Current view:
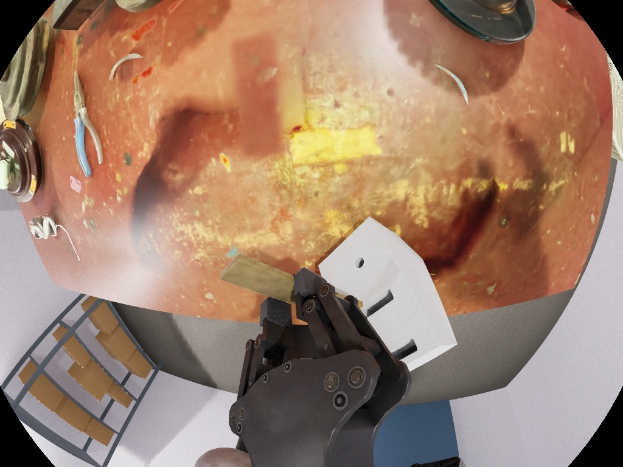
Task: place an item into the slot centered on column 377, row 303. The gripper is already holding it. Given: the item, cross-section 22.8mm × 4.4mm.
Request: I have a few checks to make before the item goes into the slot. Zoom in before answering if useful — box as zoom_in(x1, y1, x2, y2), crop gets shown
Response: zoom_in(220, 240, 420, 440)
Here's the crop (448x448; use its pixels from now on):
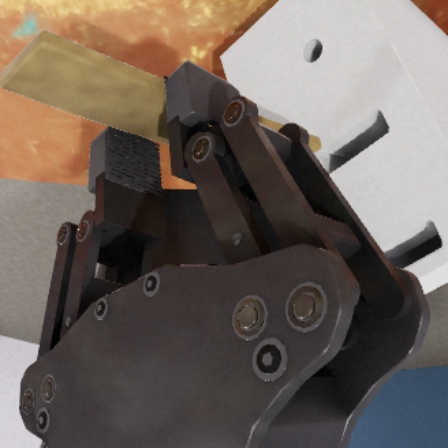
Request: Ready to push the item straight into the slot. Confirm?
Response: Not yet. Swing the item's back end 3° down in the image, pivoting on its leading end. Turn it 9° counterclockwise, as seen from its back end. Shift the item 8.8 mm up in the image and 11.7 mm closer to the camera. Then guide it straight in.
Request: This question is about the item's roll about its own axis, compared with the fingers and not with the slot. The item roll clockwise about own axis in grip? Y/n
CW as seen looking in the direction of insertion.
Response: yes
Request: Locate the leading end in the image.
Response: [295, 156]
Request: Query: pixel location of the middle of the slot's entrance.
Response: [353, 142]
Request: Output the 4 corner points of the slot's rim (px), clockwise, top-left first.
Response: [318, 152], [379, 107], [390, 130], [327, 175]
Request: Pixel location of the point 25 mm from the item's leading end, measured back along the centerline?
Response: [241, 139]
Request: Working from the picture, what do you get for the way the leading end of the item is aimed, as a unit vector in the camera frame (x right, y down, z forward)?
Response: [0.74, 0.41, 0.54]
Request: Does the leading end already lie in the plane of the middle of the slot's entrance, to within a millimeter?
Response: no
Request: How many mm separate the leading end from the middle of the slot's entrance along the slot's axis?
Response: 13.1 mm
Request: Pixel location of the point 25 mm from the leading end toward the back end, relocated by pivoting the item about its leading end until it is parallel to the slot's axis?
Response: [240, 144]
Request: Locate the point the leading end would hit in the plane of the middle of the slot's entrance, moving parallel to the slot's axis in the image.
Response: [320, 161]
